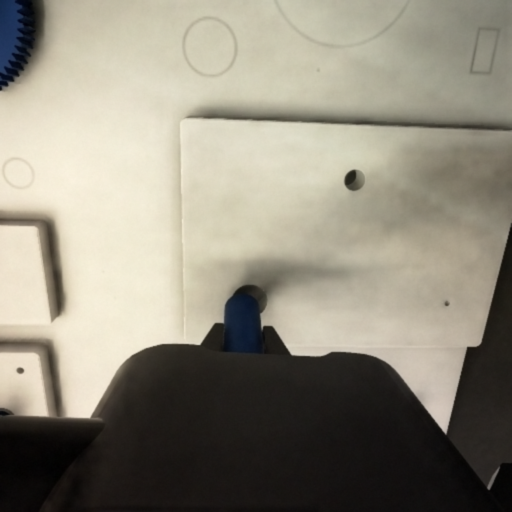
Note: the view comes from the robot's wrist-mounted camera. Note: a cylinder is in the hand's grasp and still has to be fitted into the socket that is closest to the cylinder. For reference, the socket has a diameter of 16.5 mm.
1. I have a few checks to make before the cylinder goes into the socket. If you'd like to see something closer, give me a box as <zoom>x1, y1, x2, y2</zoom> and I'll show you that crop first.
<zoom>180, 260, 300, 380</zoom>
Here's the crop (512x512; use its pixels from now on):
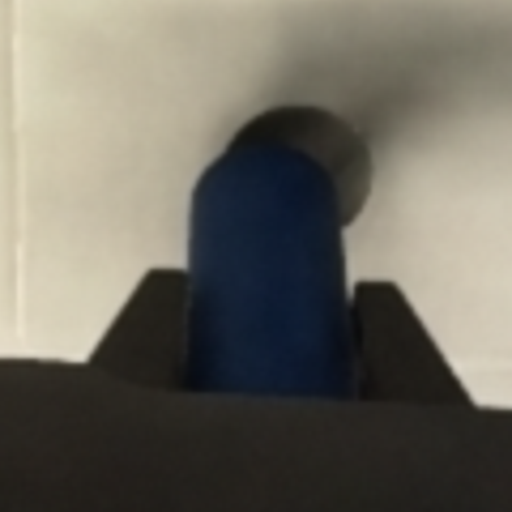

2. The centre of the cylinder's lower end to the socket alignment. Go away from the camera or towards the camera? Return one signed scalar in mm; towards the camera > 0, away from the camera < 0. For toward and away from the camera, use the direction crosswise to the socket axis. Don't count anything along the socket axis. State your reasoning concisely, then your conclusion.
Leading end at [264, 205], socket at [297, 176]
Gap along the axis ≈ 3.2 mm
Pushed straight in, it lands at [264, 192]
Its miss has a component of 14.7 px away from the camera
Scale that way ≈ 8.14 px/mm
Offset = 14.7 / 8.14 = 1.8 mm
So: 1.8

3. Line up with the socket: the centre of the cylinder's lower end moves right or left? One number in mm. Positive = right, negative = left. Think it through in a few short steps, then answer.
Leading end at [264, 205], socket at [297, 176]
Gap along the axis ≈ 3.2 mm
Pushed straight in, it lands at [264, 192]
Its miss has a component of 33.5 px left
Scale that way ≈ 9.0 px/mm
Offset = 33.5 / 9.0 = 3.7 mm
So: 3.7

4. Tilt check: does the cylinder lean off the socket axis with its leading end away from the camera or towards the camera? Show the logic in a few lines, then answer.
If it were straight, the cylinder would be seen about 27° from end-on
It's seen about 33° from end-on
Its tail end leans 33 - 27 = 6° away from the camera, so its leading end points towards the camera
So: Towards

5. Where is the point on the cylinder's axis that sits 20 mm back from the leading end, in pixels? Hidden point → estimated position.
[267, 315]

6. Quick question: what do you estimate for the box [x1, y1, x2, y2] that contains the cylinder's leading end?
[189, 141, 339, 268]

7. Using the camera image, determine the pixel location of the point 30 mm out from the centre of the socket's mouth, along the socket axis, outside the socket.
[307, 313]

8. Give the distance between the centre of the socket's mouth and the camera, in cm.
19.5 cm

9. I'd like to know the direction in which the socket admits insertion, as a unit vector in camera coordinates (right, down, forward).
[-0.05, -0.33, 0.94]
